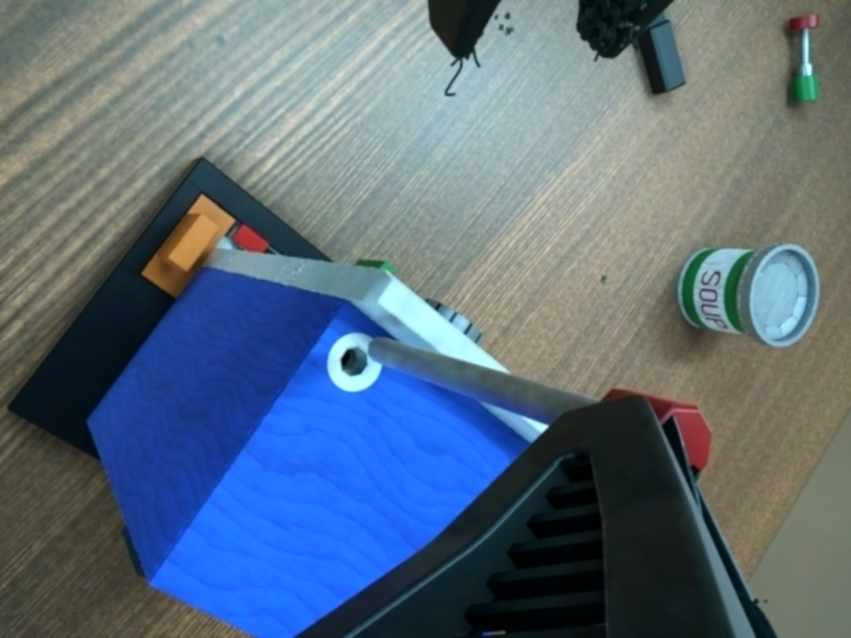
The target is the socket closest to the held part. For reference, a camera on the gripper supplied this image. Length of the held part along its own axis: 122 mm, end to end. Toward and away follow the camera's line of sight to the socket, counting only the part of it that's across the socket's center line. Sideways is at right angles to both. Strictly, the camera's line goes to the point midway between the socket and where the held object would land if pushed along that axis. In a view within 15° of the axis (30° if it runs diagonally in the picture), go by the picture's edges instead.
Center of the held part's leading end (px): (372, 347)
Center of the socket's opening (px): (355, 362)
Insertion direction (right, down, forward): [-0.47, -0.11, 0.88]
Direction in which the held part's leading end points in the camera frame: [-0.44, -0.09, 0.89]

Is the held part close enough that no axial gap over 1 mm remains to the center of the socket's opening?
No
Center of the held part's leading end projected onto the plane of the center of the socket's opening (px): (353, 340)
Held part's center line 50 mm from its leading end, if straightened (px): (460, 378)

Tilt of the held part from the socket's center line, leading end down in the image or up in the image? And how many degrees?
Down, 0.4°

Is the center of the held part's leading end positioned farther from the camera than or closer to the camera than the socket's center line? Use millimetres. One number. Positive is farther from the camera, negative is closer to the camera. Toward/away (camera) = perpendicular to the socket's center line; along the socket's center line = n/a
-3.2

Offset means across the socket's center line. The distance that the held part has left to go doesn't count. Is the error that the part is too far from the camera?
No

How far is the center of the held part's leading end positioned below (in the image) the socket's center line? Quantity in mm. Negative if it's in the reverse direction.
-5.9

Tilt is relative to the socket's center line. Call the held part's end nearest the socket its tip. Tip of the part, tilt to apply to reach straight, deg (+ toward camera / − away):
2.2°

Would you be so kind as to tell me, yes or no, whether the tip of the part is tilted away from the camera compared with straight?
Yes
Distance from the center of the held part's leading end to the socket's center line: 6.7 mm
